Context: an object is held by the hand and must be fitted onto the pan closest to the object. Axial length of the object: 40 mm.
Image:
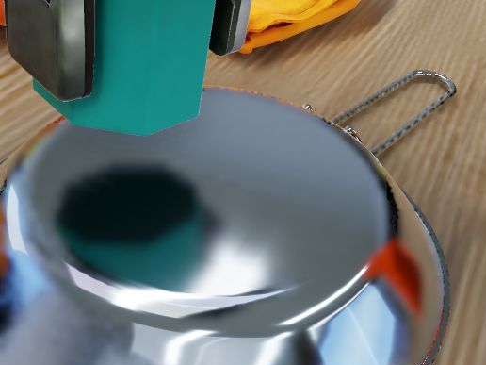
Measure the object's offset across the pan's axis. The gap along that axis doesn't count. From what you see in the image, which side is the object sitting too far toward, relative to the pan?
The left

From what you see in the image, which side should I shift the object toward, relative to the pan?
The right

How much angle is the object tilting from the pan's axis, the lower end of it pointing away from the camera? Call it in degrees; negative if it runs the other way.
2

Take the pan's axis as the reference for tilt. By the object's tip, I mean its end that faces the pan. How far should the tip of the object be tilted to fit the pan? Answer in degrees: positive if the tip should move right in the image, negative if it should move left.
+5°

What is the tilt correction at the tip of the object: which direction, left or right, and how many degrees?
Right, 5°

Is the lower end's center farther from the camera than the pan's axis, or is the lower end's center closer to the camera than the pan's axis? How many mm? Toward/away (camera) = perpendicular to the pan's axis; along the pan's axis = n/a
12.1 mm farther
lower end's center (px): [122, 86]
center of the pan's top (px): [210, 177]
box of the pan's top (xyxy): [15, 83, 388, 317]
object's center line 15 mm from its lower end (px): [125, 29]
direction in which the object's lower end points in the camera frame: [-0.22, 0.72, 0.66]
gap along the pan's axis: 17.5 mm
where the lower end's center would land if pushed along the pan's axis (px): [125, 146]
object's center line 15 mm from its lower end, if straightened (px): [119, 28]
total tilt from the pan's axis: 5°
